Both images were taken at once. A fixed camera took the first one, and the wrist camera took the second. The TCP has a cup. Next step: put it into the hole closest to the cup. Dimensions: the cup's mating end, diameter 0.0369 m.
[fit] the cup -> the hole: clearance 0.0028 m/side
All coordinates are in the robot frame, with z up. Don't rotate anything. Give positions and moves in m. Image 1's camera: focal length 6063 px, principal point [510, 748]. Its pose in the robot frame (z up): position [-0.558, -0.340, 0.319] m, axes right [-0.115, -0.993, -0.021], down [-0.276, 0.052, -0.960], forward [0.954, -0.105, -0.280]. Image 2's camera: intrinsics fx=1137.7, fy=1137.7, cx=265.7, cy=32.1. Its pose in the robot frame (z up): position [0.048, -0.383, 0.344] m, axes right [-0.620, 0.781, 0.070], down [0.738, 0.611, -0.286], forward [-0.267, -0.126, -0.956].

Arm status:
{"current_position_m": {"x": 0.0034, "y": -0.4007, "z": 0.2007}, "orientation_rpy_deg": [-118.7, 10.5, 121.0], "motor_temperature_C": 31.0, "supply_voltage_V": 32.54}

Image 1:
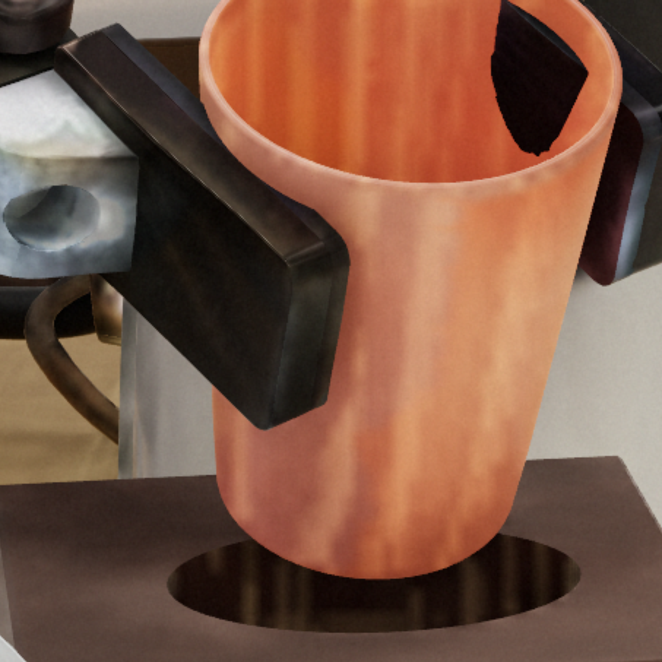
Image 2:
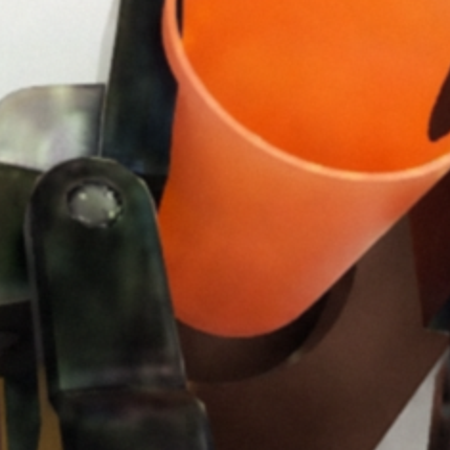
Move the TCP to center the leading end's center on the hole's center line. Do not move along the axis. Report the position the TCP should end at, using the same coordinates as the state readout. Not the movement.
{"x": 0.0028, "y": -0.4015, "z": 0.2007}
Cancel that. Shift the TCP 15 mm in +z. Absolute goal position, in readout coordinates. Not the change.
{"x": 0.0034, "y": -0.4007, "z": 0.2157}
